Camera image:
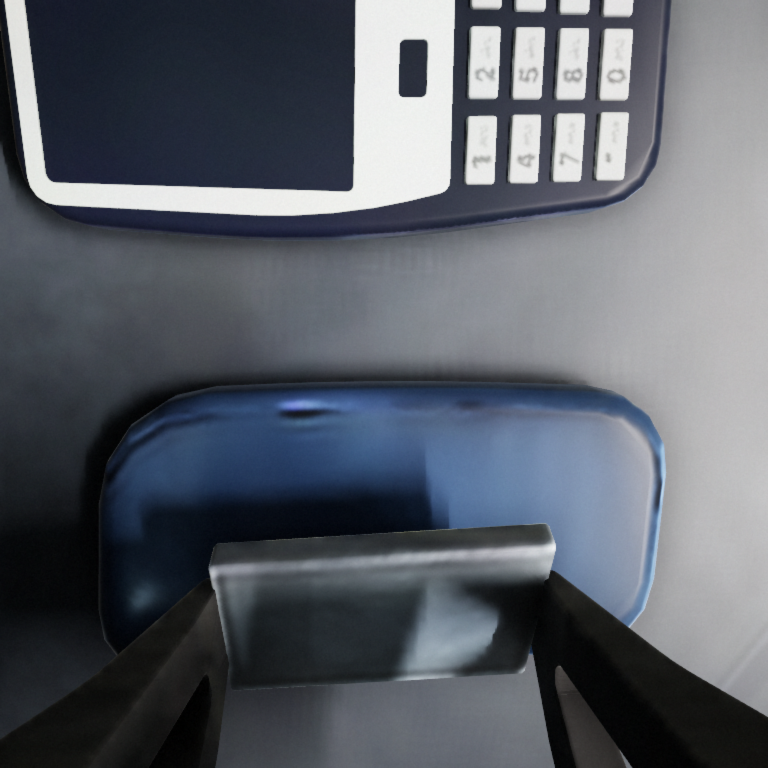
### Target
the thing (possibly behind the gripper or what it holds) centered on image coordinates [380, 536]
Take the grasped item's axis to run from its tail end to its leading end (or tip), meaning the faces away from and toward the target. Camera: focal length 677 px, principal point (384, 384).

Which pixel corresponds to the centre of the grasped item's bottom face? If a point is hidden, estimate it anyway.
(382, 597)
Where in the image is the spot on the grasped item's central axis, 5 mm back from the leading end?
(383, 621)
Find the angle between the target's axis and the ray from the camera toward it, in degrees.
21.4
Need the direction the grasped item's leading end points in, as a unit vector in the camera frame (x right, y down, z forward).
[-0.03, -0.51, 0.86]
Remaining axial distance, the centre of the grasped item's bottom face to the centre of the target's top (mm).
20.1 mm
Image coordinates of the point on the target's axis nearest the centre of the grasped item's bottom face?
(380, 581)
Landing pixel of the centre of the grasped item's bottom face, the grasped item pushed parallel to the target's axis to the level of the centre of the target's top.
(381, 550)
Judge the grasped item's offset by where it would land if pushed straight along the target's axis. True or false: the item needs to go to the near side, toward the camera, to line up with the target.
True
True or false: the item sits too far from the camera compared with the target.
True
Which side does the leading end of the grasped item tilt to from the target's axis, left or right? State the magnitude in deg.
1.1° left
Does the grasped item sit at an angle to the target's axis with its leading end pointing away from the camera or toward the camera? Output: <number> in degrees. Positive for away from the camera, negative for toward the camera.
-21.8
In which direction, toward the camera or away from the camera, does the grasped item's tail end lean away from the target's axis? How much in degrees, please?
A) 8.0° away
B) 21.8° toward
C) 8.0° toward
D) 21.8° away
D
